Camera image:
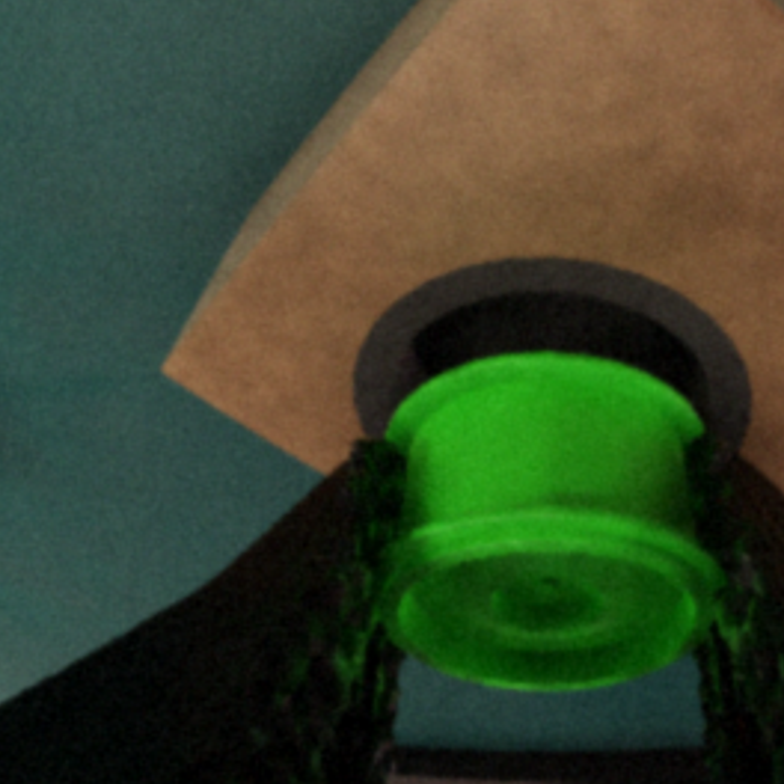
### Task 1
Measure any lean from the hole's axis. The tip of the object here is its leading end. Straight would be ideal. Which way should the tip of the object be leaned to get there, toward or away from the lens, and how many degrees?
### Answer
Away from the lens, 3°

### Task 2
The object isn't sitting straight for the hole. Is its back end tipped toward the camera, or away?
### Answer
Away

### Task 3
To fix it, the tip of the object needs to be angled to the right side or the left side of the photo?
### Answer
It needs to be angled to the right side.

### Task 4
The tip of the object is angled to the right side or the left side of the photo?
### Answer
It is angled to the left side.

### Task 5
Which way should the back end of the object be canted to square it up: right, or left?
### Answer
It should be canted left.

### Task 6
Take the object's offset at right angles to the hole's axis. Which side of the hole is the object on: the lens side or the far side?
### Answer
the far side

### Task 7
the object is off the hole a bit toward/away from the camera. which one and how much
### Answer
away, 1 mm

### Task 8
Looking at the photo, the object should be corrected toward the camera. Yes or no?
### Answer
Yes
